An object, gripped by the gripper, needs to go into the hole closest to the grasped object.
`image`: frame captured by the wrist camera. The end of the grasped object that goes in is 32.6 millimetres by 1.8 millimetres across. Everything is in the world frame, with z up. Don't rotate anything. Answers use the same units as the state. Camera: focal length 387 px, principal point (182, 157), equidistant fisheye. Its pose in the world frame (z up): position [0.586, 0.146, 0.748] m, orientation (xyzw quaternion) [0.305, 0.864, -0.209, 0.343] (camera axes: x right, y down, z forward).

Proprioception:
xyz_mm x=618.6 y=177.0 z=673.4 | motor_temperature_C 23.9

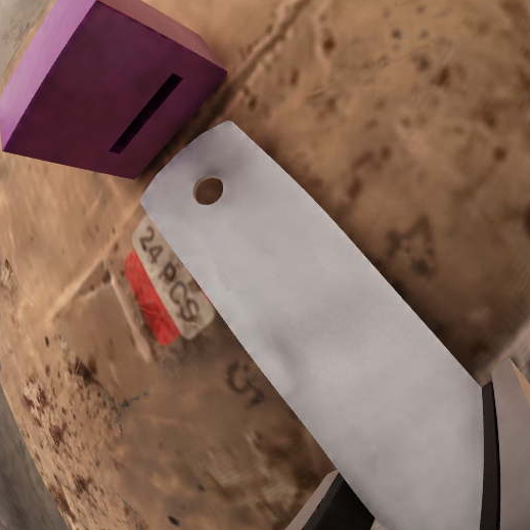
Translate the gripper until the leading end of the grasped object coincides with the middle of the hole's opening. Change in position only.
x=8.1 y=-25.1 z=-3.3
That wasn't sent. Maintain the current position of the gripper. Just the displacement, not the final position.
x=0.0 y=0.0 z=0.0
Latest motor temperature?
23.9 C
